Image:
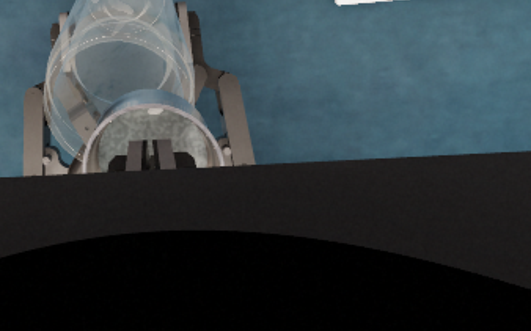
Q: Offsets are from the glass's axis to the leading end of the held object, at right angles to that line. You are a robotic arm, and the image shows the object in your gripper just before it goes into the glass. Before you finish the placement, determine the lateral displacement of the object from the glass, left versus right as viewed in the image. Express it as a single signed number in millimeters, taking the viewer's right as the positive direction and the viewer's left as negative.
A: +13.7 mm
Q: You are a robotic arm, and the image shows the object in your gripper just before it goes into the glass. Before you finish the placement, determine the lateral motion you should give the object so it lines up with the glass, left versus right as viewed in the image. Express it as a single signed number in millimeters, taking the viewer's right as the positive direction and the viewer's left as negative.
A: -13.7 mm
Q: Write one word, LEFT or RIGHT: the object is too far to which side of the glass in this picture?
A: RIGHT
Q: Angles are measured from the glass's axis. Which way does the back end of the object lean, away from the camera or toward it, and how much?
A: Toward the camera, 6.1 degrees.
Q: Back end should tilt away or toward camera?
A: away
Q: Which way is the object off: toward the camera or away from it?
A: Away from the camera, 15.8 mm.
